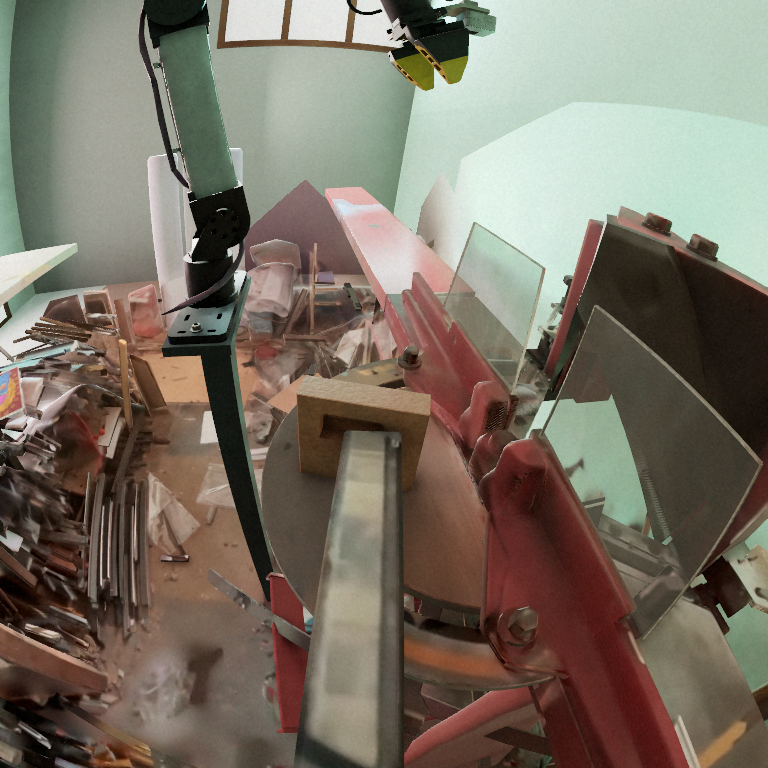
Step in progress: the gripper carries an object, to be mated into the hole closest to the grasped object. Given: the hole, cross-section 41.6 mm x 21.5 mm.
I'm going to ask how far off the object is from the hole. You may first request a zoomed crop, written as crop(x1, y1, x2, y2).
crop(230, 340, 520, 630)
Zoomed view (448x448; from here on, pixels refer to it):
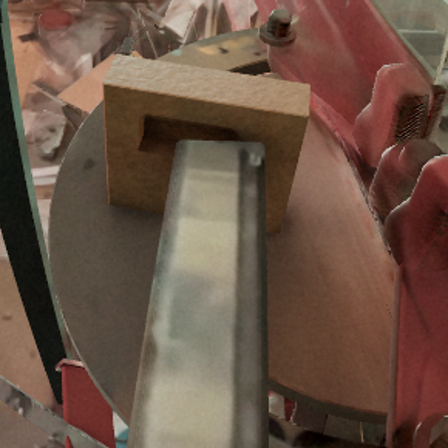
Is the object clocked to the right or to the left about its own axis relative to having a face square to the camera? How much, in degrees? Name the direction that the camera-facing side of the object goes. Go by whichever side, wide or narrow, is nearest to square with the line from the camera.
Right, 4 degrees
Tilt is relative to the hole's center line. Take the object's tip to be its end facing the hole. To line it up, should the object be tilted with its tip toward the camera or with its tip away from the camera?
Tilt it 6° with its tip toward the camera.
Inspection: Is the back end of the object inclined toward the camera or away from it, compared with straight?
The back end is inclined 6° toward the camera.
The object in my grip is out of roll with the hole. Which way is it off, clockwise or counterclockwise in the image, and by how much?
Counterclockwise, by 2°.
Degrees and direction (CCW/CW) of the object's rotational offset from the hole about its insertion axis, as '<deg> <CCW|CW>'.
2 CCW
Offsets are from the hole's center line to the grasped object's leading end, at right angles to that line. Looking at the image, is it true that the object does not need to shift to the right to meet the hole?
Yes
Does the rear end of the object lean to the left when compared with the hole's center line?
No
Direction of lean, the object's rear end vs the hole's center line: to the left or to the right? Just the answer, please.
Right
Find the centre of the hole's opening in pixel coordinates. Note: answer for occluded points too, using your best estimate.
(186, 140)
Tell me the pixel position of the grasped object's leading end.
(219, 156)
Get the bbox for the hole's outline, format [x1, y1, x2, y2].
[137, 112, 238, 166]
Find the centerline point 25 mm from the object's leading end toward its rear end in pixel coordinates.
(220, 199)
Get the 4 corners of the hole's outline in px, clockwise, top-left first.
(137, 112), (238, 129), (233, 166), (137, 150)
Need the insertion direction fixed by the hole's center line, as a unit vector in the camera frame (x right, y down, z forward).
[0.12, -0.57, 0.81]
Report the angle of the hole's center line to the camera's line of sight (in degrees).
44 degrees
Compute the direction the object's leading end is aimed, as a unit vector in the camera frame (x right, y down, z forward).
[-0.04, -0.52, 0.85]
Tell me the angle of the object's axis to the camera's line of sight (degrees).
40 degrees
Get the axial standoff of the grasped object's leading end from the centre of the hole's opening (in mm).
5 mm
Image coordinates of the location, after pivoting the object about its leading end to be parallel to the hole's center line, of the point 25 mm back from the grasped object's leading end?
(210, 201)
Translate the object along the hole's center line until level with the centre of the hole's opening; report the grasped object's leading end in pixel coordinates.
(221, 147)
